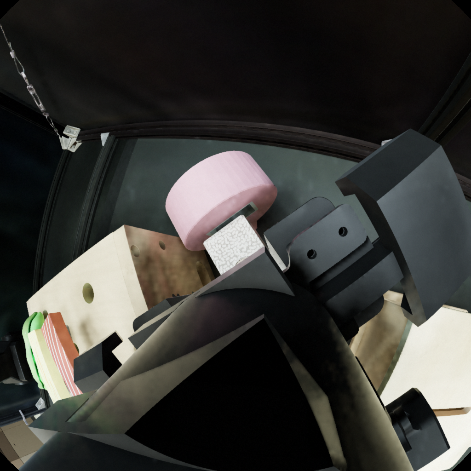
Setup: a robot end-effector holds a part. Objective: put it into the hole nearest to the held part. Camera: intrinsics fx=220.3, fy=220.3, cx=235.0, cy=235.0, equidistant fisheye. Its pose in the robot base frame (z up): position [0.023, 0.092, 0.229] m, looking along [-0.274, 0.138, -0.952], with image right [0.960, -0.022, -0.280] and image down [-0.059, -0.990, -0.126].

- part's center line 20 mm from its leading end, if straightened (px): x=240, y=253
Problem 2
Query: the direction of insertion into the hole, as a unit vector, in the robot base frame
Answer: [-0.53, 0.85, 0.00]
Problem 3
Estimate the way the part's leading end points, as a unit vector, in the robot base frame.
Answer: [-0.53, 0.84, -0.10]
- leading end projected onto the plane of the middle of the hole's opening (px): x=223, y=225
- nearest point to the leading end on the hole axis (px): x=237, y=226
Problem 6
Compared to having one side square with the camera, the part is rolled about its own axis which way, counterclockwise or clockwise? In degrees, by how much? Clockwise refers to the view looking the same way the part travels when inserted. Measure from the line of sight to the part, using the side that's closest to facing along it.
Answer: counterclockwise, 10°
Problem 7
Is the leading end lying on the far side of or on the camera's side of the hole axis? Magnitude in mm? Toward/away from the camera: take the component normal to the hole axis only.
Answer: Hard to tell from this view: probably between 13 mm to the camera's side and 2 mm to the camera's side. A closer look or another angle would help.
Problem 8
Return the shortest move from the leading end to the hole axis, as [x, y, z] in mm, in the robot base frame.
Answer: [6.5, 4.0, -5.5]
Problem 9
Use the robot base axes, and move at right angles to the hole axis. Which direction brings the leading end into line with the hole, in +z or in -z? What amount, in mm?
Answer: Can't tell exactly from this view: probably between 10 mm -z and 0 mm. I'd look again from closer, or from another side.
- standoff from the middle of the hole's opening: 5 mm
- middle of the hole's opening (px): x=233, y=221
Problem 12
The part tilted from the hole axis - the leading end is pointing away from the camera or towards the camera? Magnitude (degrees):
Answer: away, 5°
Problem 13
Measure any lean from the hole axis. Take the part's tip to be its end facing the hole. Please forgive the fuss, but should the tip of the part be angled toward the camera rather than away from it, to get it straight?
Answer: Yes
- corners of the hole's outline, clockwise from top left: x=209, y=232, x=249, y=203, x=255, y=210, x=219, y=236
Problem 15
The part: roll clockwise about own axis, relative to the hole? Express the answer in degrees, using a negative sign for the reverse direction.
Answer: +1
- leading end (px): x=227, y=231
